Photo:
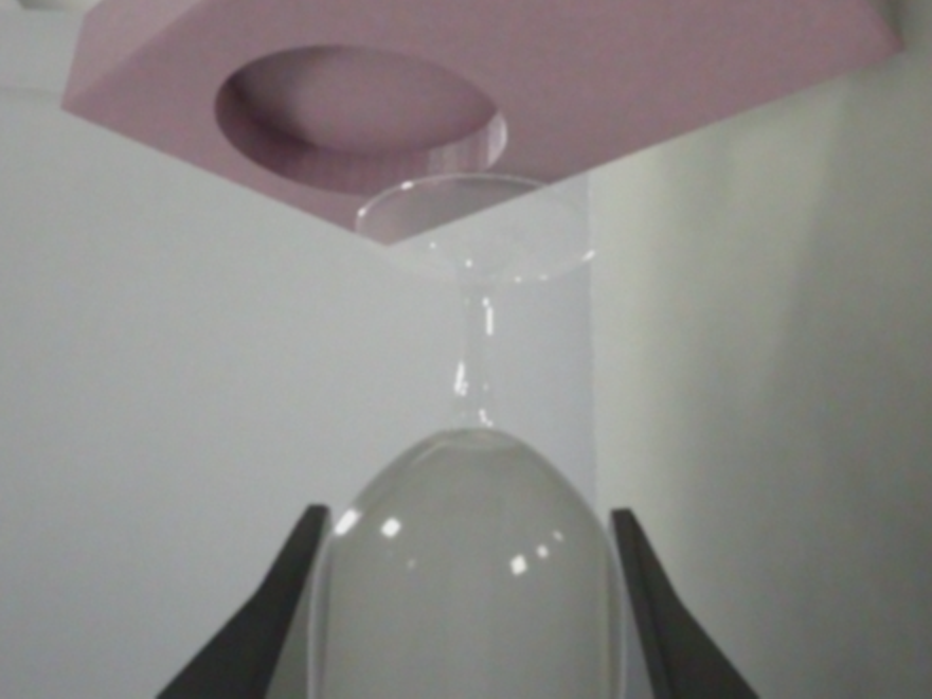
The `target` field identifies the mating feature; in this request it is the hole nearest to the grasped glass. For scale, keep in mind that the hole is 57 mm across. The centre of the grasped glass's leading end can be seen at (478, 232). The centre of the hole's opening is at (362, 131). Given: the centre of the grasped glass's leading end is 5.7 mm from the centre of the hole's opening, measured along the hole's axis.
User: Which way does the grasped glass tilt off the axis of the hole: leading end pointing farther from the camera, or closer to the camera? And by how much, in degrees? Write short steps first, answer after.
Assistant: Leading end at (478, 232)
50 mm back along its center line: (473, 449)
If it were straight, that would be at (471, 450)
The difference has a component of 1.0 px closer to the camera
At about 1.01 px/mm, that's 1.0 / 1.01 = 1.0 mm
Its rear end leans asin(1.0 / 50) = 1° that way, so its leading end points farther from the camera
=> Farther, 1°
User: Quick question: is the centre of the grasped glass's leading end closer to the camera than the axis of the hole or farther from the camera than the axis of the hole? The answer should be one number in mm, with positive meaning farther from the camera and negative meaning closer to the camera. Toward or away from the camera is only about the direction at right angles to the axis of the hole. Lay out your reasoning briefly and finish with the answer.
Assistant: Leading end at (478, 232), hole at (362, 131)
Gap along the axis ≈ 5.7 mm
Pushed straight in, it lands at (479, 209)
Its miss has a component of 69.6 px farther from the camera
Scale that way ≈ 2.2 px/mm
Offset = 69.6 / 2.2 = 31.6 mm
=> 31.6
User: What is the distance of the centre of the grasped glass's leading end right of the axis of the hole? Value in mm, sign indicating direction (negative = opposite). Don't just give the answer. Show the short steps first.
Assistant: Leading end at (478, 232), hole at (362, 131)
Gap along the axis ≈ 5.7 mm
Pushed straight in, it lands at (479, 209)
Its miss has a component of 120.9 px right
Scale that way ≈ 4.65 px/mm
Offset = 120.9 / 4.65 = 26.0 mm
=> 26.0
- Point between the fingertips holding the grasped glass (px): (473, 556)
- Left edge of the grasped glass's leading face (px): (356, 225)
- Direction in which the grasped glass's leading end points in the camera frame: [0.01, -0.91, 0.42]
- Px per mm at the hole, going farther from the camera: 2.6
